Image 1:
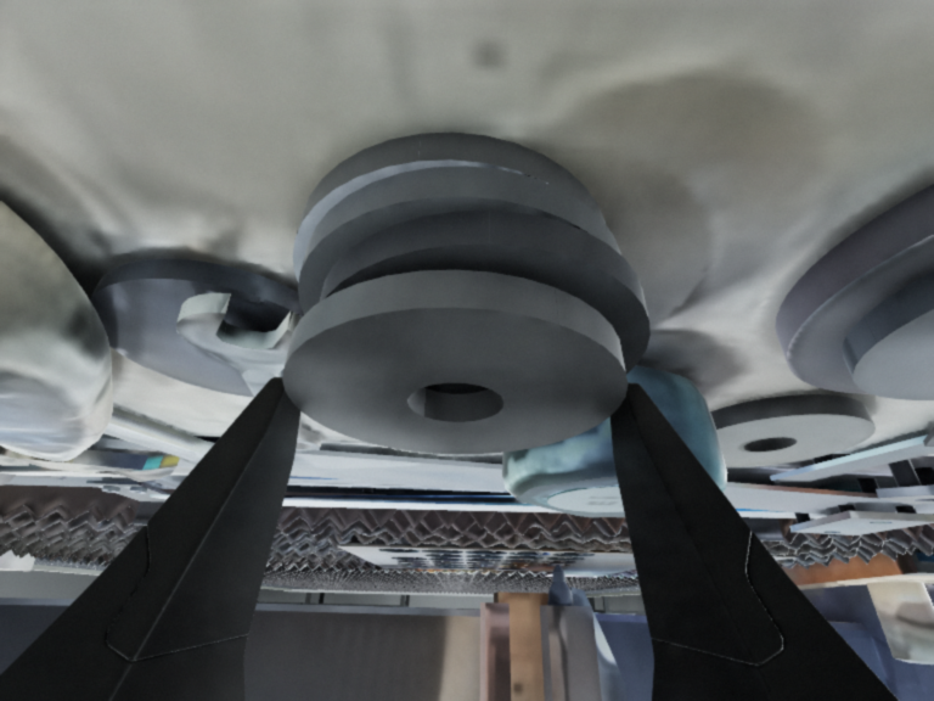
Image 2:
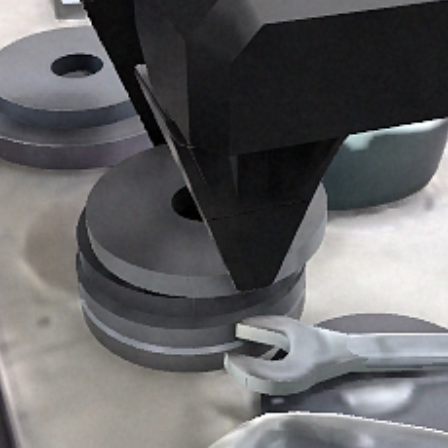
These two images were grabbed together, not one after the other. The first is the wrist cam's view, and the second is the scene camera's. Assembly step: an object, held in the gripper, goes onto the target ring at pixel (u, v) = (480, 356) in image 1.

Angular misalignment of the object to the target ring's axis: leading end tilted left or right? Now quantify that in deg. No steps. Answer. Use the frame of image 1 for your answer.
Left, 1°
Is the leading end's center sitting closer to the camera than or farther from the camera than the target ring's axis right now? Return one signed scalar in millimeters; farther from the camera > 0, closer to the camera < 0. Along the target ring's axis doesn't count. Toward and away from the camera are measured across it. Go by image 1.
3
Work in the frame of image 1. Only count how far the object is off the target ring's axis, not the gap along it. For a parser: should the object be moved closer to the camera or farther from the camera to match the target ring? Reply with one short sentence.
It should be moved closer to the camera.
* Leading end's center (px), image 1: [456, 374]
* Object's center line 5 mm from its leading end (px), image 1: [456, 393]
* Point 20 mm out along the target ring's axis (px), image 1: [479, 439]
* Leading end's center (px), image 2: [208, 221]
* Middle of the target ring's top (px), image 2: [193, 223]
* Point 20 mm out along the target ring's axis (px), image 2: [189, 167]
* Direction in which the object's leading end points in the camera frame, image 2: [0.01, 0.65, 0.76]
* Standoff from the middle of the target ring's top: 3 mm
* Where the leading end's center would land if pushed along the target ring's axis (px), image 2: [208, 230]
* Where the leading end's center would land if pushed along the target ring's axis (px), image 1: [457, 362]
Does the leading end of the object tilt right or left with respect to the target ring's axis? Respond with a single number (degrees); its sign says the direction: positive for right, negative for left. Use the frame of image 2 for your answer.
1
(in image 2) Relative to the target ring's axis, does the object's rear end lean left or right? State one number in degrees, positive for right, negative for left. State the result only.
-1
